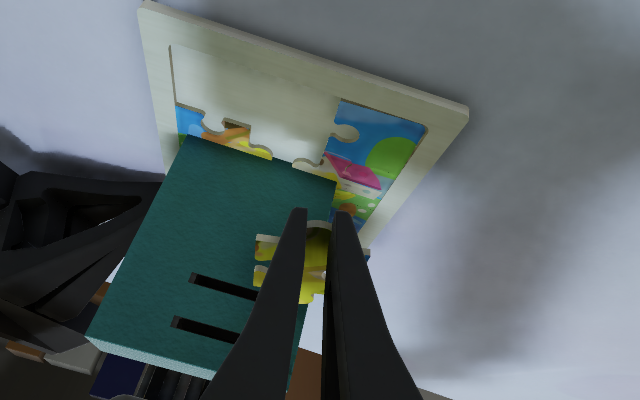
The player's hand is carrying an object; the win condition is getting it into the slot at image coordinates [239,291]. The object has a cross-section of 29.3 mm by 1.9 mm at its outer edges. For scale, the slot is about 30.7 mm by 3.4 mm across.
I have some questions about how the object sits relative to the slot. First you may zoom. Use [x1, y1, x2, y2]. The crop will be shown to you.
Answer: [170, 70, 500, 400]
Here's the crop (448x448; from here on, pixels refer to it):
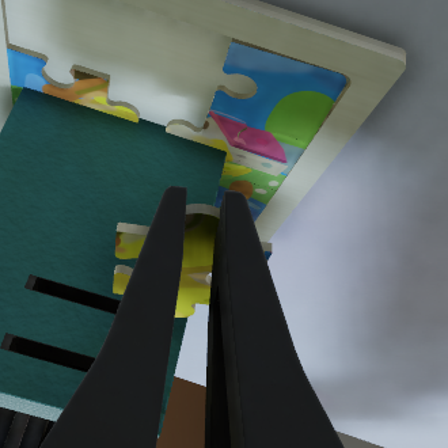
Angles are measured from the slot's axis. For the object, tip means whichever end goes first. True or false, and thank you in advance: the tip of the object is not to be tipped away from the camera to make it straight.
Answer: False
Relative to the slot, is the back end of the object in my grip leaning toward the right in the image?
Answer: No
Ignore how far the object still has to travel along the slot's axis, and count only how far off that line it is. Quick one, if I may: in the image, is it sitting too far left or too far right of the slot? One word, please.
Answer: right
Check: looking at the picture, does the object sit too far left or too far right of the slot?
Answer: Too far right
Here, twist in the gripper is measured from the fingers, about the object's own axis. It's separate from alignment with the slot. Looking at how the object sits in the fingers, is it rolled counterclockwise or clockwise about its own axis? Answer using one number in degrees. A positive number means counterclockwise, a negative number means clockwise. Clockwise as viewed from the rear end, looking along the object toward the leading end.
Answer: -1
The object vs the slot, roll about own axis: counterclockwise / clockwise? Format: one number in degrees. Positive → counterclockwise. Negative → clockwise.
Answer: 8
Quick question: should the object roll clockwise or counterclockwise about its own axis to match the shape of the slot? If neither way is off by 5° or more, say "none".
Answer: clockwise
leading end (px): (172, 313)
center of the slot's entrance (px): (94, 300)
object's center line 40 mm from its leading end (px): (196, 236)
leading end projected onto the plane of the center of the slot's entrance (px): (166, 322)
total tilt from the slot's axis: 6°
